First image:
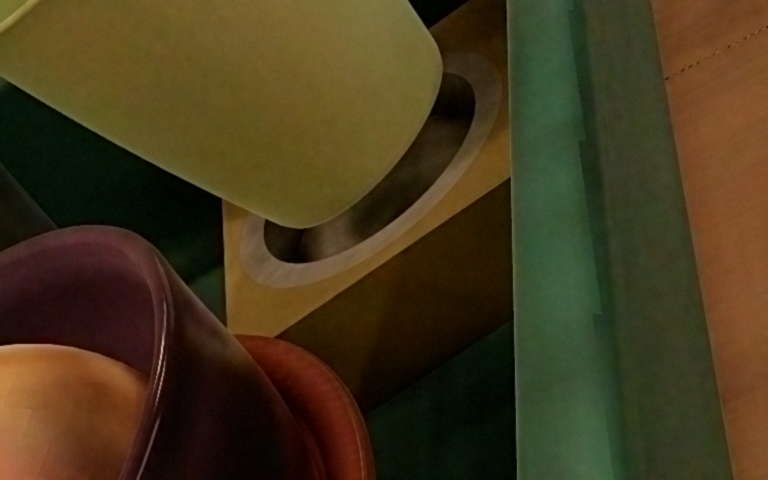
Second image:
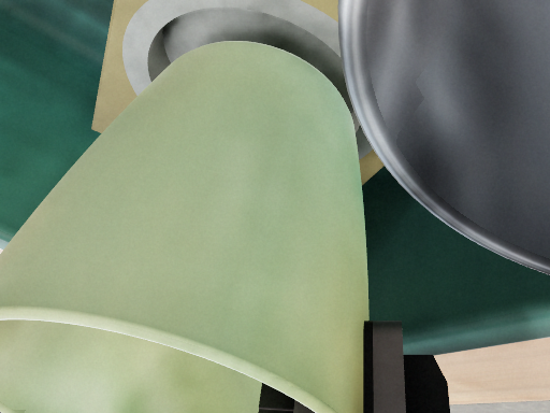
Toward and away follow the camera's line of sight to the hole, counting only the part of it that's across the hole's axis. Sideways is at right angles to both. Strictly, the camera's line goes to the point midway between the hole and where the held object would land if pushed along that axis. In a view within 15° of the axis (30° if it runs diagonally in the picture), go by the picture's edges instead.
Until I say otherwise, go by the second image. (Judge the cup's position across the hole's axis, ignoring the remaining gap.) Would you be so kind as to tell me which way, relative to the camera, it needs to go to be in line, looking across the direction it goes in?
Toward the camera
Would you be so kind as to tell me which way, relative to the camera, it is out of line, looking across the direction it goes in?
Away from the camera
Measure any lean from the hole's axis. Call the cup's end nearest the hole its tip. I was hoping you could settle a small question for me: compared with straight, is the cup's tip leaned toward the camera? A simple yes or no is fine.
No
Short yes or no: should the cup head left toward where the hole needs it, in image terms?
Yes
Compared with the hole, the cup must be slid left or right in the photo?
Left
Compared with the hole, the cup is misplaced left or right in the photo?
Right
